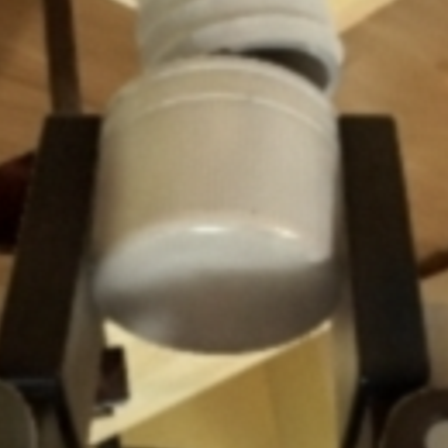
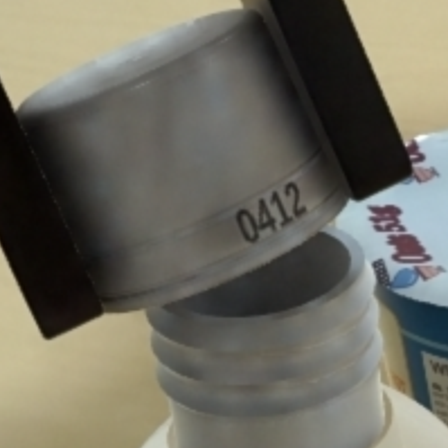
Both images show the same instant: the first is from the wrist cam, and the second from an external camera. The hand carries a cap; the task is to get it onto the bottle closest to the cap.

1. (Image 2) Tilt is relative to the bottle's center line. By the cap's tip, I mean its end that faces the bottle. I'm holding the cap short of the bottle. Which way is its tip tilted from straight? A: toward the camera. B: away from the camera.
A

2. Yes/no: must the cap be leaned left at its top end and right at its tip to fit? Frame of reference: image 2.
no

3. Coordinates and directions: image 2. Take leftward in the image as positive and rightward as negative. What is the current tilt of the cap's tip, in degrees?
-14°

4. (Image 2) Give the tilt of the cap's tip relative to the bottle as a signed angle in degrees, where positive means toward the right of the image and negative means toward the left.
+14°

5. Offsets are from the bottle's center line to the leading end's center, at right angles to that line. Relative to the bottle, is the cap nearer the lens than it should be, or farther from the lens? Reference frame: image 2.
Nearer

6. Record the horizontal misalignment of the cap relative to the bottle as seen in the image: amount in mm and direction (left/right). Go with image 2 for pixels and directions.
4 mm left
